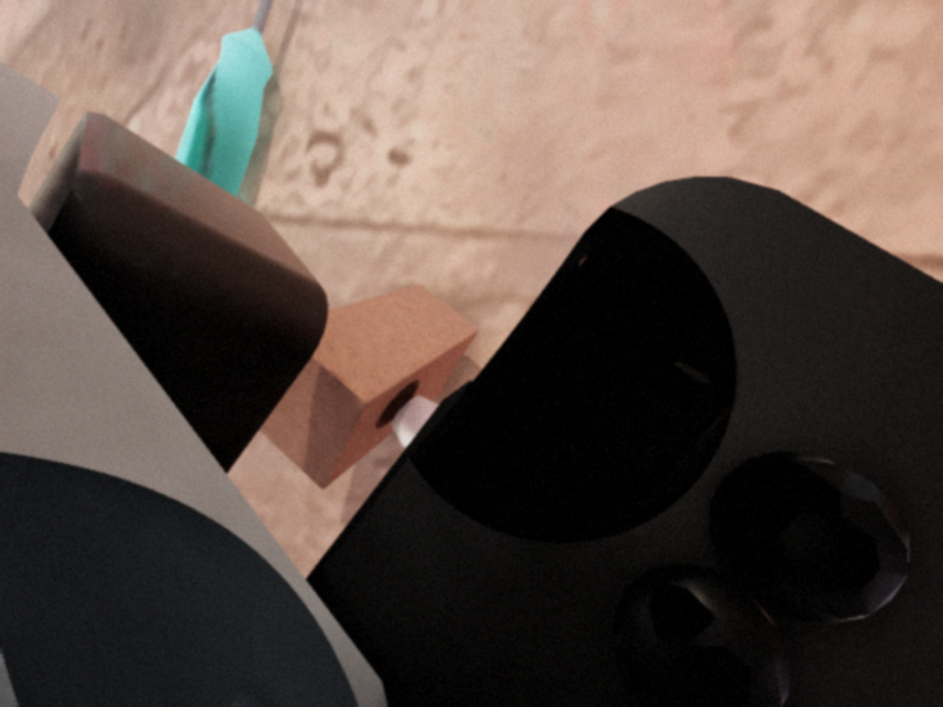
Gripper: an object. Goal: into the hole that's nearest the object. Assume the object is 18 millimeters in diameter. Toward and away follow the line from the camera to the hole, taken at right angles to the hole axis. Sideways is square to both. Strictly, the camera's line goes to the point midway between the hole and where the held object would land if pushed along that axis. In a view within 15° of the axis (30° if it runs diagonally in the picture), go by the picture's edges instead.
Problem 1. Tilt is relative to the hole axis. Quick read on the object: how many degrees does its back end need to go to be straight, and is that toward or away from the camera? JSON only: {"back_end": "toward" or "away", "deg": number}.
{"back_end": "away", "deg": 7}
